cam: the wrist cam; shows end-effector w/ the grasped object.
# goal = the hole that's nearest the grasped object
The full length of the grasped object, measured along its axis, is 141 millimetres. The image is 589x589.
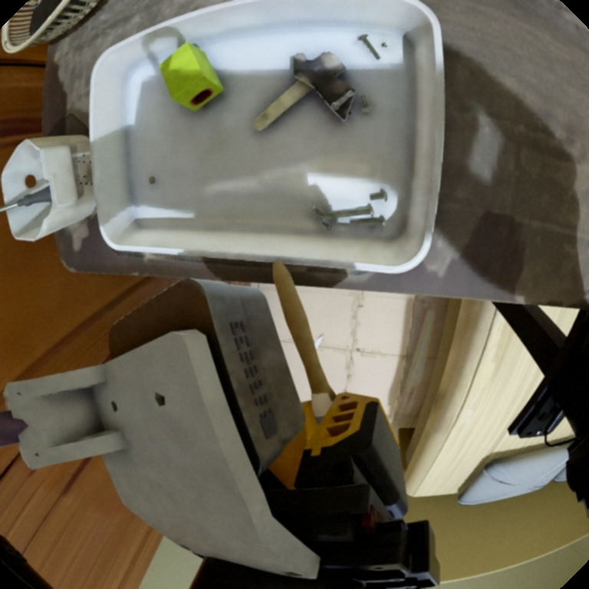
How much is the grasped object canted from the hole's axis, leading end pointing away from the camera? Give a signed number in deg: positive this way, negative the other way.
15

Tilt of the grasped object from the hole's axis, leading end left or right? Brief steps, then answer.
Leading end at (277,262)
50 mm back along its center line: (305,345)
If it were straight, that would be at (312,338)
The difference has a component of 8.7 px left
At about 1.71 px/mm, that's 8.7 / 1.71 = 5.1 mm
Its tail end leans asin(5.1 / 50) = 6° that way, so its leading end points right
Answer: Right
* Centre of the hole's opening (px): (201,97)
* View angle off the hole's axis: 51 degrees
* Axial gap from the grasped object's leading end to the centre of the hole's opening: 124.5 mm
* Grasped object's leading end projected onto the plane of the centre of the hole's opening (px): (201,100)
